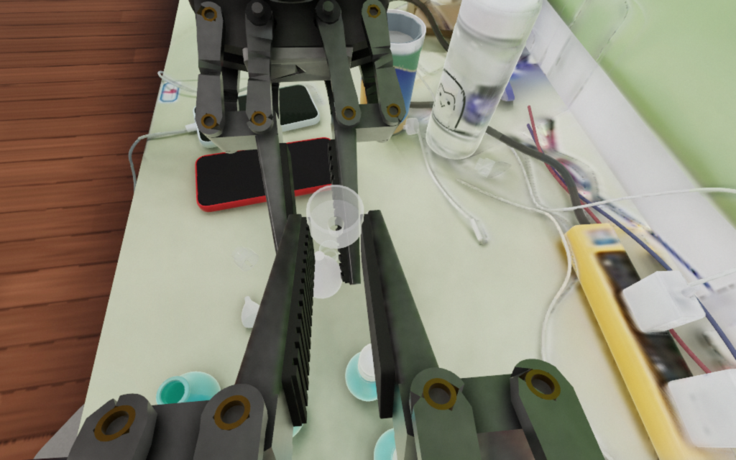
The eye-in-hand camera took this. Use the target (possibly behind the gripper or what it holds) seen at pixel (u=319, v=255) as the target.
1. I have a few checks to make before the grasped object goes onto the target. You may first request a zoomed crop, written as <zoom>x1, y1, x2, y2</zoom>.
<zoom>300, 180, 400, 280</zoom>
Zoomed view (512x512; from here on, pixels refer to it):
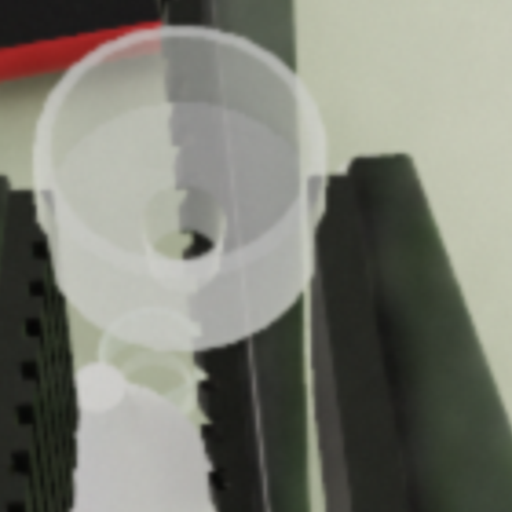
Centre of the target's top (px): [98, 387]
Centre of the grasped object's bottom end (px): [184, 260]
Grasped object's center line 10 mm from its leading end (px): [182, 195]
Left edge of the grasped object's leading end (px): [147, 263]
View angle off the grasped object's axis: 26°
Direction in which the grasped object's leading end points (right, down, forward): [-0.07, 0.45, 0.89]
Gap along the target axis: 20.9 mm
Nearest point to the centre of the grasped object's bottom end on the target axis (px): [81, 258]
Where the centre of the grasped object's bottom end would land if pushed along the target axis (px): [188, 388]
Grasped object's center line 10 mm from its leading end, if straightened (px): [181, 185]
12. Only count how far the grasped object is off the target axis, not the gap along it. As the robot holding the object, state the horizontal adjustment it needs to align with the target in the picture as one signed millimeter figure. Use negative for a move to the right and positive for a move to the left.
+7.5 mm
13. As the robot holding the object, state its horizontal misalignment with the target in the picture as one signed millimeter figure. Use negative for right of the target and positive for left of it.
-7.5 mm
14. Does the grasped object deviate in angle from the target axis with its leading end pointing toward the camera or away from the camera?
Away
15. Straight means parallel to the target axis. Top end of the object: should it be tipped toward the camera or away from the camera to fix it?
away
